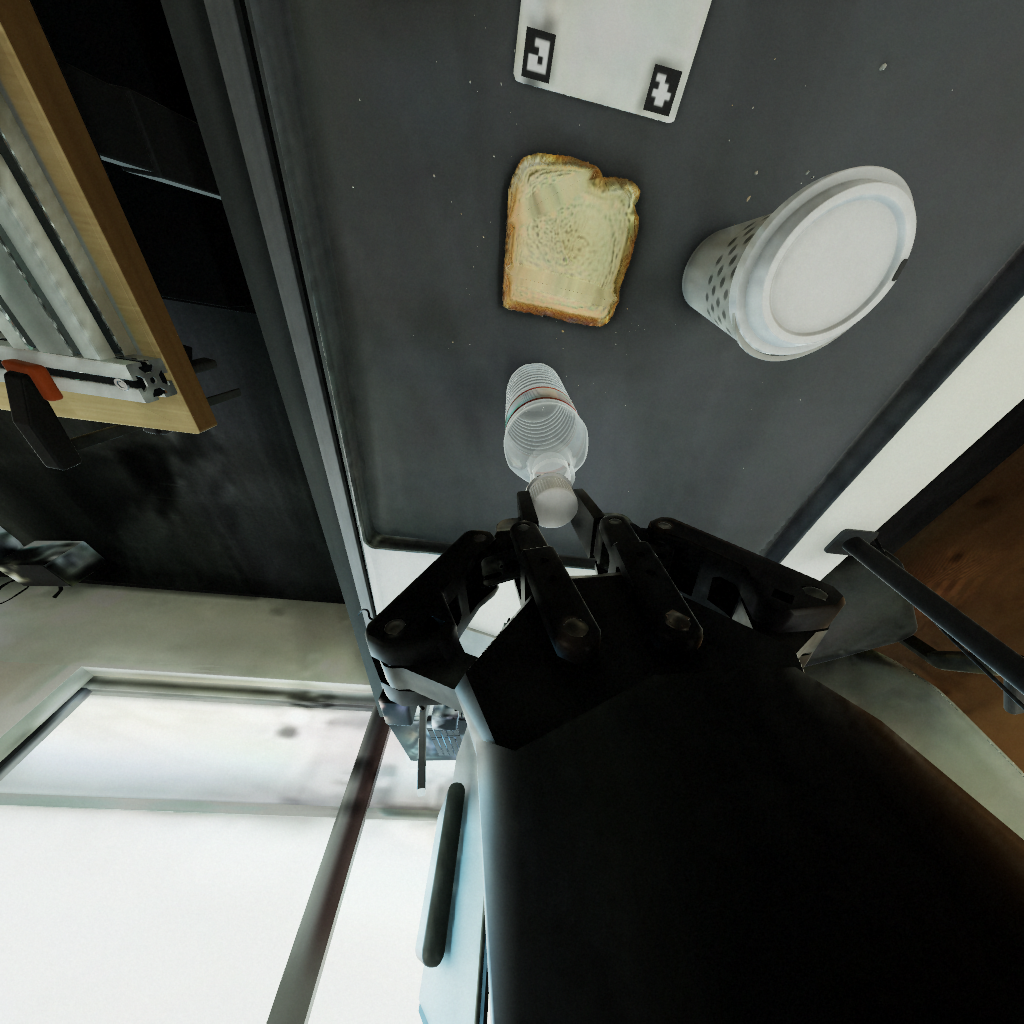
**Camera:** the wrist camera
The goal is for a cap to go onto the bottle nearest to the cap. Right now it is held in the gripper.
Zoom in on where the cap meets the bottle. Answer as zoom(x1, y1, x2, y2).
zoom(490, 440, 590, 540)
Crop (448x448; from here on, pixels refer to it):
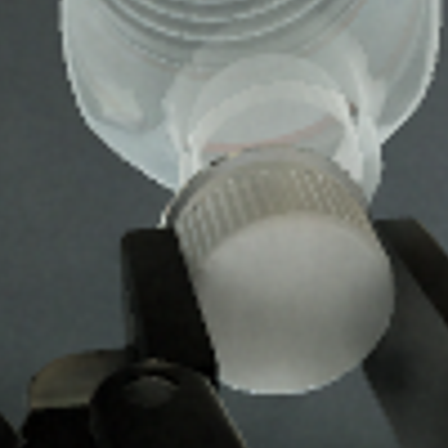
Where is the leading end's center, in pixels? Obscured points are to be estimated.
[263, 240]
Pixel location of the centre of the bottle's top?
[277, 175]
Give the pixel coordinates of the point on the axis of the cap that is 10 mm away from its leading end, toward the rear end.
[279, 282]
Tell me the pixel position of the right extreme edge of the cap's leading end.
[369, 215]
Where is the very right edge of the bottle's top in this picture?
[362, 159]
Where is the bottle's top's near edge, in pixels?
[265, 100]
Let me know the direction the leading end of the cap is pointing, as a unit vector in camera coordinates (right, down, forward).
[-0.09, -0.56, 0.83]
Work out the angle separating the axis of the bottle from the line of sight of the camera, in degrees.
31
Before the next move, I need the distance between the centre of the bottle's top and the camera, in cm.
18.1 cm
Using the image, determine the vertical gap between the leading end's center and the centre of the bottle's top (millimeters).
11
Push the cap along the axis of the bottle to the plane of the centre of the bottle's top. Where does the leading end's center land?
[255, 193]
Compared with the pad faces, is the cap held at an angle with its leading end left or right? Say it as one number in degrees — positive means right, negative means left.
-1
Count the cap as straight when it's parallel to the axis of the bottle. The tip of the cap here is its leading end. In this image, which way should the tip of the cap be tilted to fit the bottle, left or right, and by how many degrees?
Right, 6 degrees
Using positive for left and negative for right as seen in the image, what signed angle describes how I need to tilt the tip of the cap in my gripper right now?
-6°
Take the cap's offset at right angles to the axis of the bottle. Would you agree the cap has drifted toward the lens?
No
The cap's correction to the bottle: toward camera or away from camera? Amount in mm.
Toward camera, 2 mm.
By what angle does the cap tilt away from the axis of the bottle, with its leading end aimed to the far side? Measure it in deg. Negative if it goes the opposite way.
1
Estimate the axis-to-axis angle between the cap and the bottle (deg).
6
